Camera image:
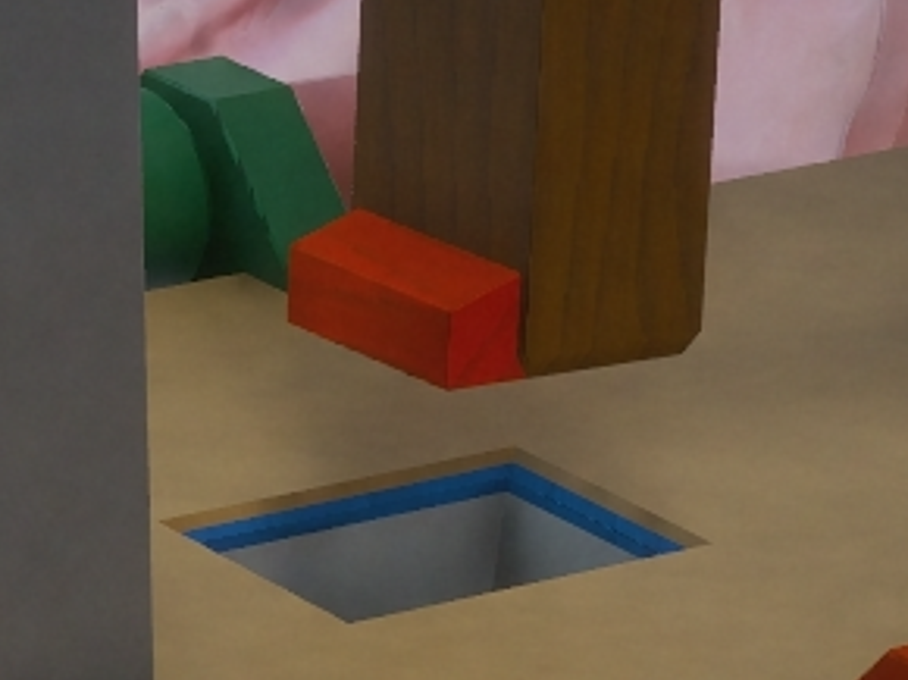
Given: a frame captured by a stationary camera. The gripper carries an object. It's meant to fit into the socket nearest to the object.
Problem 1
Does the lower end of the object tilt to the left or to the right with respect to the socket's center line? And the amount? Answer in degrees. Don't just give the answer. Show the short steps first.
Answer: Lower end at [487, 339]
20 mm back along its center line: [501, 68]
If it were straight, that would be at [494, 72]
The difference has a component of 6.0 px to the right
At about 14.06 px/mm, that's 6.0 / 14.06 = 0.4 mm
Its tail end leans asin(0.4 / 20) = 1° that way, so its lower end points to the left
Final answer: 1 degree left

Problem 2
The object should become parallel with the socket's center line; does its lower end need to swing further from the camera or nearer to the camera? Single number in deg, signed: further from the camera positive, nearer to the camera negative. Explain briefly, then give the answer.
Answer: Lower end at [487, 339]
20 mm back along its center line: [501, 68]
If it were straight, that would be at [494, 72]
The difference has a component of 4.0 px further from the camera
At about 4.02 px/mm, that's 4.0 / 4.02 = 1.0 mm
Its tail end leans asin(1.0 / 20) = 3° that way, so its lower end points nearer to the camera
Final answer: 3

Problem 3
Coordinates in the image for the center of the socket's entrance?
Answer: [434, 532]

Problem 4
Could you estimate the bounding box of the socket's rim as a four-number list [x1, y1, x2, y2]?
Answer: [162, 447, 708, 622]

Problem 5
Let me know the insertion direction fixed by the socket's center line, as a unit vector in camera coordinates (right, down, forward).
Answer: [-0.01, 0.93, 0.36]

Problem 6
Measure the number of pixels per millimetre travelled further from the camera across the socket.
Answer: 4.7

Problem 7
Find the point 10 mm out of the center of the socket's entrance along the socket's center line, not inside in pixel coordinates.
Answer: [438, 402]

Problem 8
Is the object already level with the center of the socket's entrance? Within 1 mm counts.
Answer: No

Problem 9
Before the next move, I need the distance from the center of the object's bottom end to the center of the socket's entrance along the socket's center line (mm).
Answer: 15.0

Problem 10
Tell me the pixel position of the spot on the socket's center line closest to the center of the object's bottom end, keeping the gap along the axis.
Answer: [440, 336]

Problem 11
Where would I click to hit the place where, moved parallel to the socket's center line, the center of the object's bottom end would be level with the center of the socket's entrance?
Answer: [481, 535]
